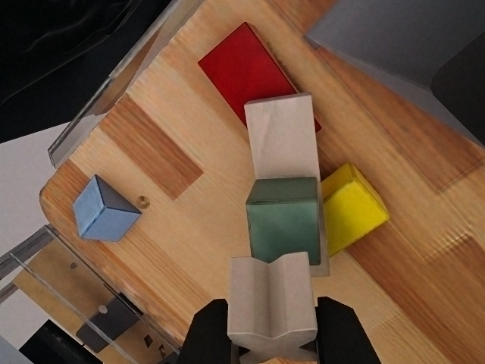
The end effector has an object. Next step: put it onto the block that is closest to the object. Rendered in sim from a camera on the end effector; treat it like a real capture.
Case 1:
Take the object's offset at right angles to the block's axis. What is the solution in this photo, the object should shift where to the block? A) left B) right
B
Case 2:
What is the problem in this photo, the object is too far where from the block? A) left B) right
A
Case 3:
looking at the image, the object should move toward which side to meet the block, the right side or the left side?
the right side
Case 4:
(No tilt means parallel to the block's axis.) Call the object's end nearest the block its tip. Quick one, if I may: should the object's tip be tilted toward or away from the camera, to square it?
Away
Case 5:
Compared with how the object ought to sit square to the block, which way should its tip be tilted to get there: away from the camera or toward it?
Away from the camera
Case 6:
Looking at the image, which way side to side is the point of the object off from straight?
Left
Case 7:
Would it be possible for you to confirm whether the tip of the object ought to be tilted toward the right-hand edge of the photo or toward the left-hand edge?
It ought to be tilted toward the right-hand edge.
